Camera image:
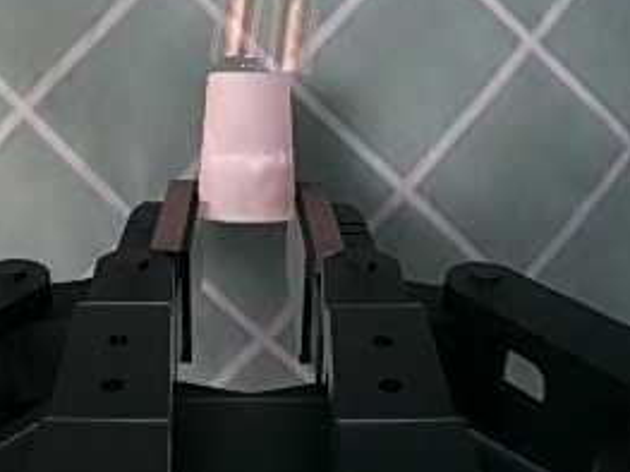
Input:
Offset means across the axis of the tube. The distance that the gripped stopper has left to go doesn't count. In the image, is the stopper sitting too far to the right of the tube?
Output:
No
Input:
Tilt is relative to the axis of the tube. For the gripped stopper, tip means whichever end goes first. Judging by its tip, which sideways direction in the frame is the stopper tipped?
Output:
Left
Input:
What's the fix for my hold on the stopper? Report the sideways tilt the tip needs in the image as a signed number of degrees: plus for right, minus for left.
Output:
7.0°
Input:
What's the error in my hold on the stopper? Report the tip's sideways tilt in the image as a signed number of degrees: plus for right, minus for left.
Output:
-7.0°
